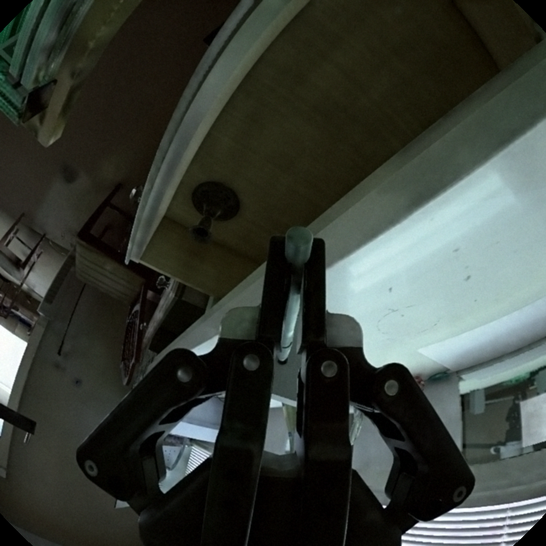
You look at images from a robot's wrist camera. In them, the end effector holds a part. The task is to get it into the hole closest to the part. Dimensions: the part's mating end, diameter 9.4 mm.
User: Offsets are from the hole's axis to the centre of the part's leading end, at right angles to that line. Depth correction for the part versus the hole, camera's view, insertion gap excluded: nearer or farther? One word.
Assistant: farther
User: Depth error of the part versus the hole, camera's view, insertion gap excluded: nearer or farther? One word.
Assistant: nearer
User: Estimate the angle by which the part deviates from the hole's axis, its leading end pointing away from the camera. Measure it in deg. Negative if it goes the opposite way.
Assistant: 4
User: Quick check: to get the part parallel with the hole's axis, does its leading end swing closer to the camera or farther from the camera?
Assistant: Closer
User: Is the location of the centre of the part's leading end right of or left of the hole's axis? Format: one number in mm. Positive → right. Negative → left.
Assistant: -1
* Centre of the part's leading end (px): (282, 357)
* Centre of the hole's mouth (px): (282, 359)
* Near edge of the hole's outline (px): (281, 364)
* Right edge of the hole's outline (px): (287, 360)
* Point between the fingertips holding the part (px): (296, 251)
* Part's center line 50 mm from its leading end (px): (284, 341)
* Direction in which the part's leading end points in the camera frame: [0.00, 0.53, 0.85]
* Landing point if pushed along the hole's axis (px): (281, 362)
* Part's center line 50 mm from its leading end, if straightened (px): (285, 336)
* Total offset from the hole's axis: 3 mm
